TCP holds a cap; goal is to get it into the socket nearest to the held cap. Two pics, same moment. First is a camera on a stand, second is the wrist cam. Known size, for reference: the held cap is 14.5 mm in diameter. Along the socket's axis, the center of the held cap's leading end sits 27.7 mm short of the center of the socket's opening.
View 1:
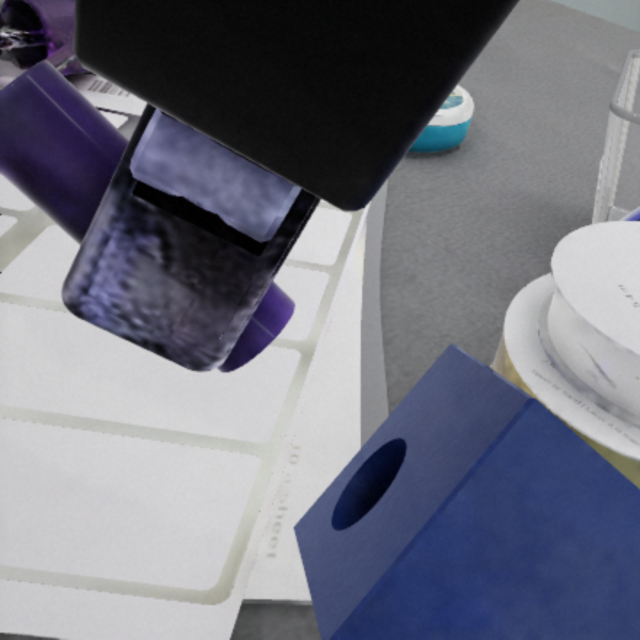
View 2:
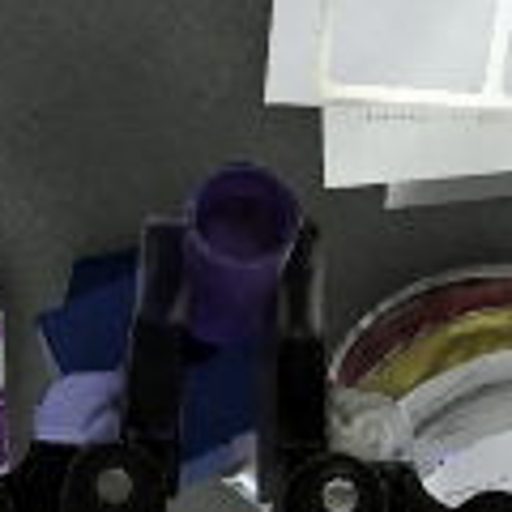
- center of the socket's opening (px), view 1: [368, 483]
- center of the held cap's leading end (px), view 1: [258, 336]
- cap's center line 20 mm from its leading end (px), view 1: [154, 239]
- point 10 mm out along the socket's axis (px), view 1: [319, 445]
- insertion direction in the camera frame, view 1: [0.68, 0.64, 0.35]
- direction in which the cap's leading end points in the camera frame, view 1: [0.57, 0.69, 0.43]
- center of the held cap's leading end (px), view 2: [221, 304]
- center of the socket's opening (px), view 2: [186, 326]
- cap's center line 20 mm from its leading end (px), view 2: [229, 271]
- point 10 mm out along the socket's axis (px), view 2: [191, 308]
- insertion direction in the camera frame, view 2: [-0.10, 0.52, 0.85]
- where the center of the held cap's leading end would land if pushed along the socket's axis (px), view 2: [205, 354]
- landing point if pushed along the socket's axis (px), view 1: [398, 446]
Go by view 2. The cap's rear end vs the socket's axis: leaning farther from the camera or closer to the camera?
closer
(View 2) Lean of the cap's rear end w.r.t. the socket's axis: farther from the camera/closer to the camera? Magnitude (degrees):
8° closer
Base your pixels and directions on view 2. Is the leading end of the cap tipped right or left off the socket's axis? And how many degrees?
1° right
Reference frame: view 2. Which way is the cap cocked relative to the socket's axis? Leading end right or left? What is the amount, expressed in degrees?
1° right
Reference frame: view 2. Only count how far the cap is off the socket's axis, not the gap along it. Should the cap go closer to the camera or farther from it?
Farther
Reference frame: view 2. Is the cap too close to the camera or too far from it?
Too close
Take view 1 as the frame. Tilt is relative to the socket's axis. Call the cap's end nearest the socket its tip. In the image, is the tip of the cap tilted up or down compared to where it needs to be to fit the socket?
down
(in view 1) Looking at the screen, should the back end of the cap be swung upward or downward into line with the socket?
downward
